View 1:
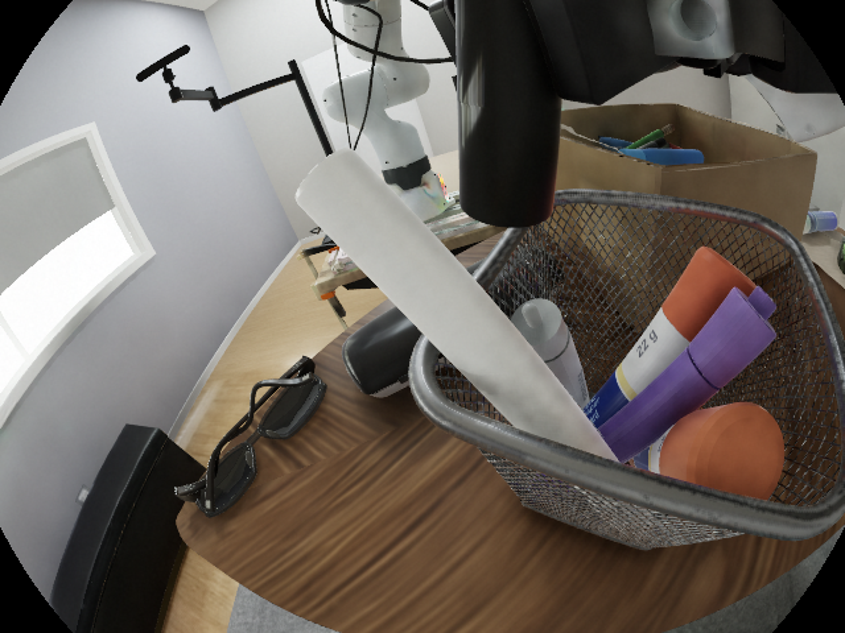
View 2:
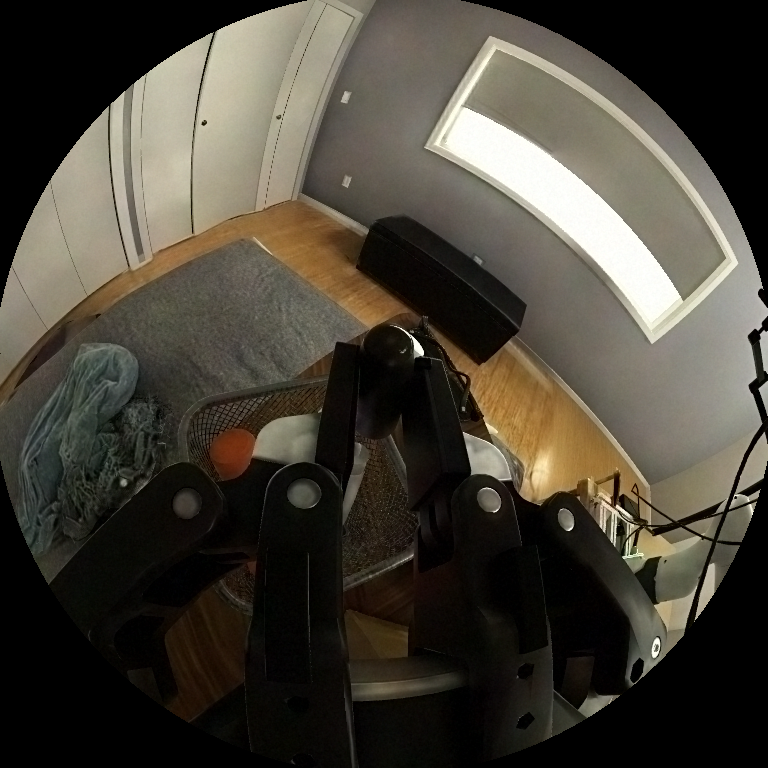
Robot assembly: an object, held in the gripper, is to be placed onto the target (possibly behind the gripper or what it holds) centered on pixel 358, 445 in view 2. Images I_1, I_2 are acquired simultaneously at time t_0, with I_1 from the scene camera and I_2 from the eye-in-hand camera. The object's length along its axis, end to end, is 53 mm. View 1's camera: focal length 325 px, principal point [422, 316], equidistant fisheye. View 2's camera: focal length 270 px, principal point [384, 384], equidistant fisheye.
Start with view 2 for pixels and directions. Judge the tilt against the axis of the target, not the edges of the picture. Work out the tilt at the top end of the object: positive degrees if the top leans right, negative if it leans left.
-12°
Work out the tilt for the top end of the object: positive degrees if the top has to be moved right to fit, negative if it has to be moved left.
+12°
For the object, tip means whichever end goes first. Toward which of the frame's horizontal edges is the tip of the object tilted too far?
Toward the top edge
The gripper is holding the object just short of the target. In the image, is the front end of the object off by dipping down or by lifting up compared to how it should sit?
up
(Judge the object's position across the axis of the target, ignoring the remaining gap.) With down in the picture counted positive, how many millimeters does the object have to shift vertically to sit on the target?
2 mm
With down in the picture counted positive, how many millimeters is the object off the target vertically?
-2 mm
